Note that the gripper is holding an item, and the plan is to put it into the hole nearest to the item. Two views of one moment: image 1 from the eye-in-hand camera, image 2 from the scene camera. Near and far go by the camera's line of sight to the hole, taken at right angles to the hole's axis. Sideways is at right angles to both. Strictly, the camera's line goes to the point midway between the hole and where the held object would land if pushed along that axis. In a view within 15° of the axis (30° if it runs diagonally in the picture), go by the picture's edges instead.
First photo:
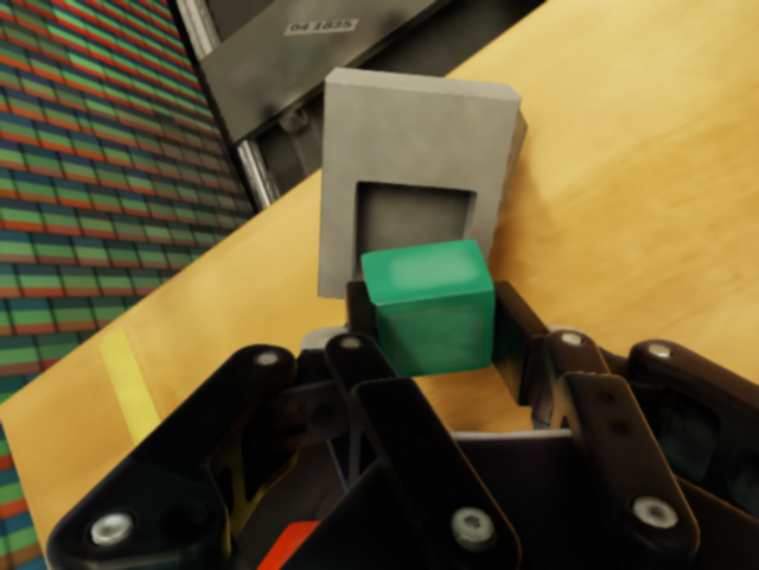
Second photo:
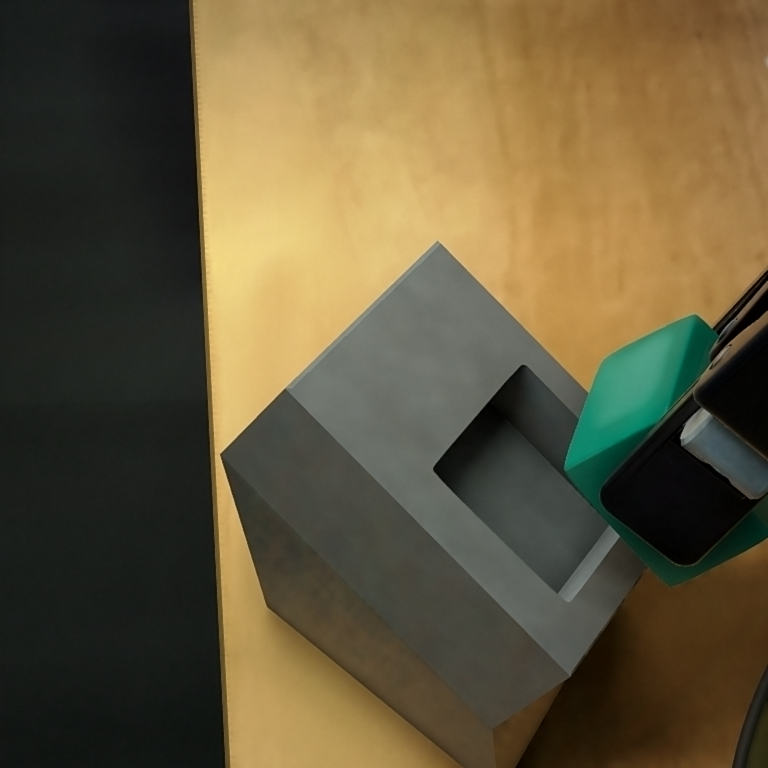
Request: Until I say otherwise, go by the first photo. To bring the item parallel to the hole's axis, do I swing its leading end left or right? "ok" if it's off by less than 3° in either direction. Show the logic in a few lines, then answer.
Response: Leading end at (420, 285)
20 mm back along its center line: (429, 330)
If it were straight, that would be at (421, 318)
The difference has a component of 8.0 px right
At about 3.44 px/mm, that's 8.0 / 3.44 = 2.3 mm
Its rear end leans asin(2.3 / 20) = 7° that way, so its leading end points left
So: Right
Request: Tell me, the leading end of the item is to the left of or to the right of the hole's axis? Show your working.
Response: Leading end at (420, 285), hole at (410, 237)
Gap along the axis ≈ 13.9 mm
Pushed straight in, it lands at (419, 266)
Its miss has a component of 9.2 px right
Scale that way ≈ 2.95 px/mm
Offset = 9.2 / 2.95 = 3.1 mm
So: Right
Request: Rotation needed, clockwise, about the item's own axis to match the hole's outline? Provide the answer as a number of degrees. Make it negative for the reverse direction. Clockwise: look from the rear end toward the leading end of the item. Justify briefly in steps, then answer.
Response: Across its leading end, its midline runs from (366, 292) to (474, 279)
Matched to the hole, that would run from (365, 284) to (473, 286)
So it's rolled about 10° counterclockwise
So: 10
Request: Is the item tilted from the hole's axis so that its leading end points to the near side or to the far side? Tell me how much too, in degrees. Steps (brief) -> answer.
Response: Leading end at (420, 285)
20 mm back along its center line: (429, 330)
If it were straight, that would be at (421, 318)
The difference has a component of 13.1 px to the far side
At about 2.9 px/mm, that's 13.1 / 2.9 = 4.5 mm
Its rear end leans asin(4.5 / 20) = 13° that way, so its leading end points to the near side
So: Near side, 13°
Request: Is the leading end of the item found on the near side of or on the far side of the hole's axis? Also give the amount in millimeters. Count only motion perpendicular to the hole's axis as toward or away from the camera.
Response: Far side, 10.7 mm
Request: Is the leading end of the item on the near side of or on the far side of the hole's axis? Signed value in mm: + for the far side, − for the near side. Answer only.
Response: 10.7
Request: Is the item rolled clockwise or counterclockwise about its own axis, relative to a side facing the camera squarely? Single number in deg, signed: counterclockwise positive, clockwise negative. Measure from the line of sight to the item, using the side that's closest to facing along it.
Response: -6
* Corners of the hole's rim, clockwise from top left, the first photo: (356, 179), (477, 191), (460, 291), (349, 280)
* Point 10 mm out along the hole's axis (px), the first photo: (410, 250)
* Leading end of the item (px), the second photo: (633, 473)
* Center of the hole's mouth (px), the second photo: (544, 480)
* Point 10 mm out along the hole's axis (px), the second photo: (574, 457)
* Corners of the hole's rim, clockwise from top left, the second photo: (523, 362), (652, 492), (567, 607), (428, 467)
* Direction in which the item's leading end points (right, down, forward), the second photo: [-0.71, 0.39, 0.58]
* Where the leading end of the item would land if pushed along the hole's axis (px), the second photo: (591, 505)
